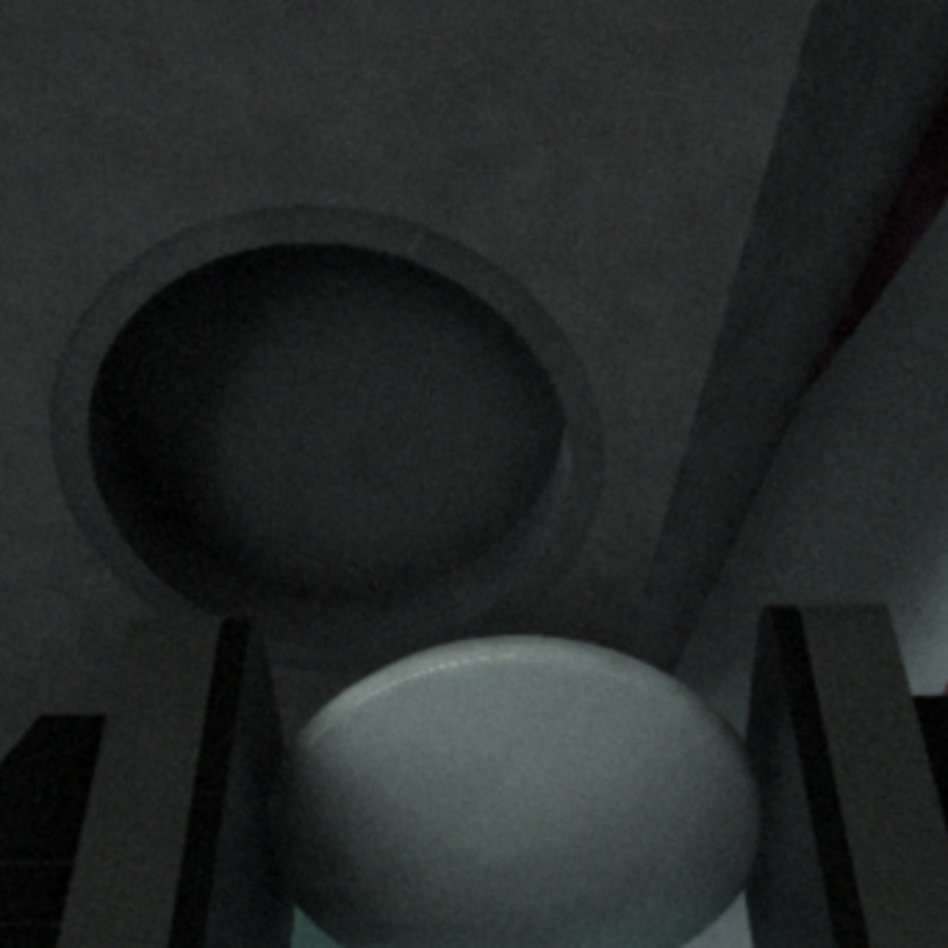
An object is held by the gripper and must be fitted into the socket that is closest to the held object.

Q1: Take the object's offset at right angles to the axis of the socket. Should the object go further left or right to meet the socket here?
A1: left
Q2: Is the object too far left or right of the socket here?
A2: right
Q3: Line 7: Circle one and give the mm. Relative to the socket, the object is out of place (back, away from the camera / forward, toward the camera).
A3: Back, away from the camera, 8.6 mm
